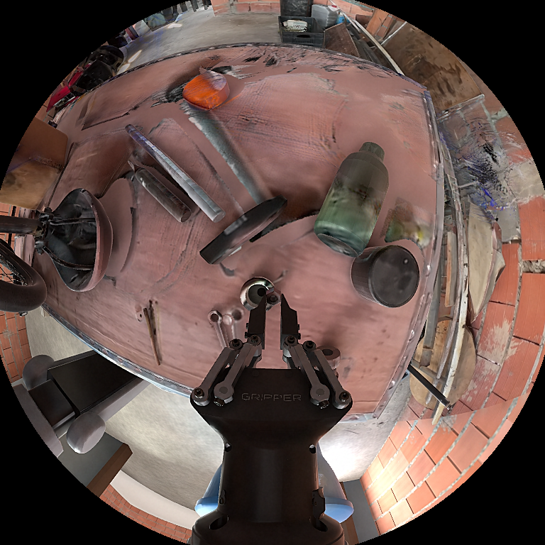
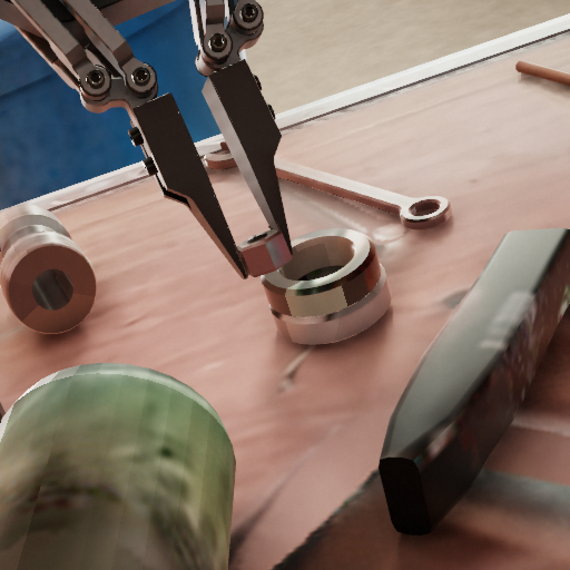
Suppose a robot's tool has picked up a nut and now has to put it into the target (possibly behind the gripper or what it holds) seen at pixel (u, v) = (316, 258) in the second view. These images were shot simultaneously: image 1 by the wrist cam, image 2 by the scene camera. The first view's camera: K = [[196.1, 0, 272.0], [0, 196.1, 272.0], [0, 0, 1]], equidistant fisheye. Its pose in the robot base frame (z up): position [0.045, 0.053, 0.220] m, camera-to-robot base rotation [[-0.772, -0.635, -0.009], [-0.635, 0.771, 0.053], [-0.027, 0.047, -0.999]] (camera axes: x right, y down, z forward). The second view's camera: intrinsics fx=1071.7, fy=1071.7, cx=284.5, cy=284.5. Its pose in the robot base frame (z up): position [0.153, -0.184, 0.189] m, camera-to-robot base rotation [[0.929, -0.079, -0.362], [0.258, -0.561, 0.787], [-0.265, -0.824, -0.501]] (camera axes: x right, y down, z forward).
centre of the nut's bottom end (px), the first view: [273, 294]
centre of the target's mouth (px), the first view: [257, 295]
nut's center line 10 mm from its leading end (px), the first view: [273, 298]
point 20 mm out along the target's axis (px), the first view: [255, 299]
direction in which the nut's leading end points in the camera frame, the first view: [0.01, -0.33, 0.94]
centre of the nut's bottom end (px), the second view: [269, 267]
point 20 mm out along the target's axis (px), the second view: [299, 203]
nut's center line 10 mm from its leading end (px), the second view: [257, 238]
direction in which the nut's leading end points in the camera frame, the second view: [0.38, 0.89, 0.24]
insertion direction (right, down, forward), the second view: [0.26, 0.82, 0.50]
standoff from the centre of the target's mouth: 5 mm
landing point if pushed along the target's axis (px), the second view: [274, 282]
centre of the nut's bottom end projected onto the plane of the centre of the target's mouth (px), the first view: [273, 293]

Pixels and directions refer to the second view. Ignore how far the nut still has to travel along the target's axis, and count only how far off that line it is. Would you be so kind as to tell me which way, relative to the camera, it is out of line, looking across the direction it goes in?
Toward the camera

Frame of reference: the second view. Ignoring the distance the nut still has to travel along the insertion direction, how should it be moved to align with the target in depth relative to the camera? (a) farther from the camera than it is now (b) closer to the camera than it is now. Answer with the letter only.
a

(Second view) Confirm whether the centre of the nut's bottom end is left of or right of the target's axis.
left

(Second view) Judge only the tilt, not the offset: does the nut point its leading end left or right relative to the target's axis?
right

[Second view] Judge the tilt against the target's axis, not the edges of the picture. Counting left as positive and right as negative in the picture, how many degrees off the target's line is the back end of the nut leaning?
5°

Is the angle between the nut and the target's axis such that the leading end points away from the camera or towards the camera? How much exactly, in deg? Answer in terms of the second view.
16° towards
